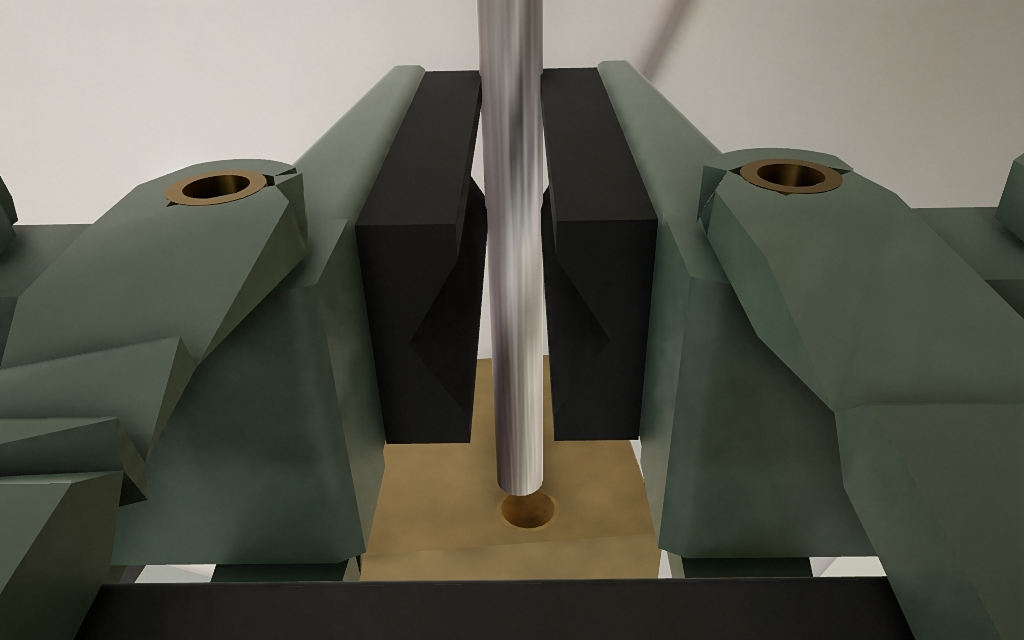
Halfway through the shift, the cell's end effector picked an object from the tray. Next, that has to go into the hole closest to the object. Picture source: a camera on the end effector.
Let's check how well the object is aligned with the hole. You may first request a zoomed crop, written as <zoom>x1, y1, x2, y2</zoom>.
<zoom>370, 280, 620, 530</zoom>
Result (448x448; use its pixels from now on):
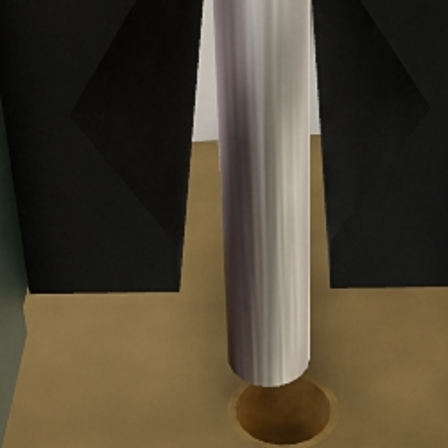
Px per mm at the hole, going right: 10.1
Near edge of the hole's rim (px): (283, 445)

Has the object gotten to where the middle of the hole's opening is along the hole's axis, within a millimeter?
No
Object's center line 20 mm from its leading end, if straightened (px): (267, 196)
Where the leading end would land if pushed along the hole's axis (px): (269, 383)
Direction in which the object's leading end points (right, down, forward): [0.02, 0.86, 0.51]
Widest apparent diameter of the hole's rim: 96 px
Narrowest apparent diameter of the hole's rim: 69 px

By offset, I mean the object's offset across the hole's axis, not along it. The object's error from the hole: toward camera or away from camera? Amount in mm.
Away from camera, 3.6 mm.
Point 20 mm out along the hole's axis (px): (282, 248)
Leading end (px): (268, 359)

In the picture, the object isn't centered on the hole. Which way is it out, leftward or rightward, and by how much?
Leftward, 1.4 mm

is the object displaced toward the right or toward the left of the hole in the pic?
toward the left
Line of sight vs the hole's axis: 45°
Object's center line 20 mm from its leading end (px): (265, 198)
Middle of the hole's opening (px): (283, 409)

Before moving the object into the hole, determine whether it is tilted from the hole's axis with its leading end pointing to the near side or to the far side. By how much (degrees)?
1° to the far side

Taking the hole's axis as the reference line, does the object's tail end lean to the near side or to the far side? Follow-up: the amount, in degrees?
1° to the near side
